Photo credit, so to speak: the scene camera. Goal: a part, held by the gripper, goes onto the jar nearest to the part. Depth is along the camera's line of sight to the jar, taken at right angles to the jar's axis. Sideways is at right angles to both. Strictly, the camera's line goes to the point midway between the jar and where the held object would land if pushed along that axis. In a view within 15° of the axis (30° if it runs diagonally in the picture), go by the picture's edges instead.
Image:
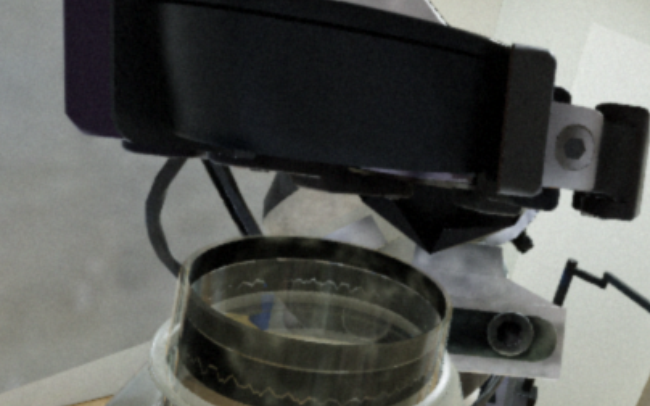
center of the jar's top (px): [332, 283]
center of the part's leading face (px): [360, 145]
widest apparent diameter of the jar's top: 277 px
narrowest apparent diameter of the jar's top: 110 px
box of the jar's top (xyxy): [179, 234, 453, 349]
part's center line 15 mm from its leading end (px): [360, 52]
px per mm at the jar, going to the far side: 2.2
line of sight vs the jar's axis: 64°
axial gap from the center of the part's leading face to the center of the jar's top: 29.0 mm
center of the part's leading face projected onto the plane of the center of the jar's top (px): [334, 289]

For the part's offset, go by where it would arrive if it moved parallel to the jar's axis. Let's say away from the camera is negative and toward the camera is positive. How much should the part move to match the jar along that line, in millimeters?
-2.8 mm

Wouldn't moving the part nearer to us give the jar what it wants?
No

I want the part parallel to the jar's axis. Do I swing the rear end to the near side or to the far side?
near side

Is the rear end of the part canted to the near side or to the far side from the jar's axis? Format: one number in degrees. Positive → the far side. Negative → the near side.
6

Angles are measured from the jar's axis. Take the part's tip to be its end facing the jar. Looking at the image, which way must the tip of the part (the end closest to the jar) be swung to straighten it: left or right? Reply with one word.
left

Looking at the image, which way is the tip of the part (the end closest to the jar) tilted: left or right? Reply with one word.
right
